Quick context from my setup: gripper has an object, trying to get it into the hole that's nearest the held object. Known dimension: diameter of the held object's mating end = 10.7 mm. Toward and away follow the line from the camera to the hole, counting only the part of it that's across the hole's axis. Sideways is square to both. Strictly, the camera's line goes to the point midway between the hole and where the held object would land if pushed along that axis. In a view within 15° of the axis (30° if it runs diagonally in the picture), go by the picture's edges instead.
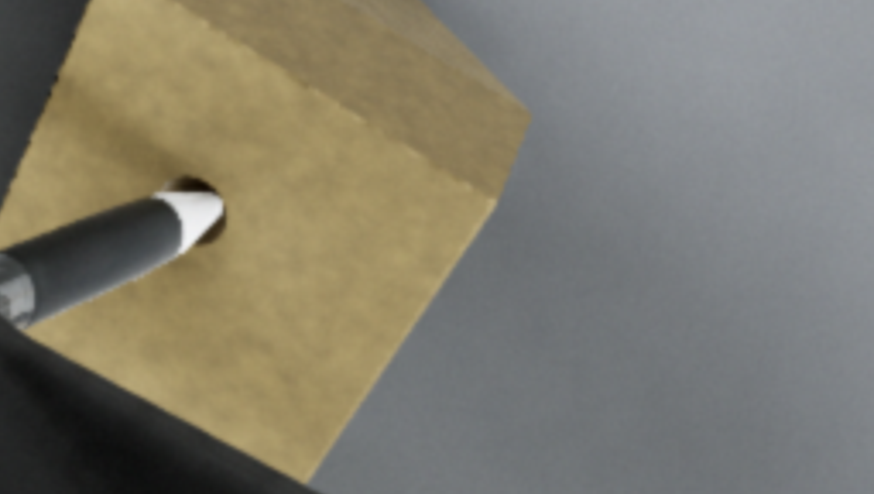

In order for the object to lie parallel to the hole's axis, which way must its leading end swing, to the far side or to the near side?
near side

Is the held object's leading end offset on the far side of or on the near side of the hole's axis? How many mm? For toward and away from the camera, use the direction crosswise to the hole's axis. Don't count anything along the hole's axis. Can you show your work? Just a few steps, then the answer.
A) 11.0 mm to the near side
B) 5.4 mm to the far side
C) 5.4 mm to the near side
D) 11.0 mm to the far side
Leading end at [213, 205], hole at [192, 211]
Gap along the axis ≈ 2.2 mm
Pushed straight in, it lands at [218, 199]
Its miss has a component of 26.4 px to the near side
Scale that way ≈ 4.87 px/mm
Offset = 26.4 / 4.87 = 5.4 mm
Answer: C

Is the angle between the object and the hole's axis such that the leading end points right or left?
right
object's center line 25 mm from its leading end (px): [131, 239]
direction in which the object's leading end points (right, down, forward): [0.48, -0.08, 0.87]
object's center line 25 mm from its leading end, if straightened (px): [147, 272]
